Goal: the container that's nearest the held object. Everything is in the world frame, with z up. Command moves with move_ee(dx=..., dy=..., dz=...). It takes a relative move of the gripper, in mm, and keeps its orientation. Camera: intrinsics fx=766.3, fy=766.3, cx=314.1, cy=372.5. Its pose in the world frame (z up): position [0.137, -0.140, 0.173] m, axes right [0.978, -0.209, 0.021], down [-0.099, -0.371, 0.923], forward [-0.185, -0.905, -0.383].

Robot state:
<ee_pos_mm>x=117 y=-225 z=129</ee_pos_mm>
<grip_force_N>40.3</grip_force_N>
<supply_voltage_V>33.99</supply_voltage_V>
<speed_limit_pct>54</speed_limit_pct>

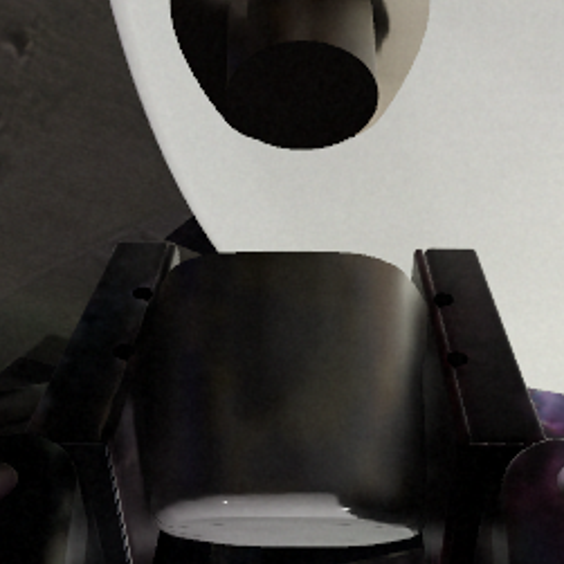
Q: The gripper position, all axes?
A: x=117 y=-225 z=129
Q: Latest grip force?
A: 40.3 N
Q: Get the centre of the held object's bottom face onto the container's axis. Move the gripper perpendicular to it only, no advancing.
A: move_ee(dx=4, dy=9, dz=0)
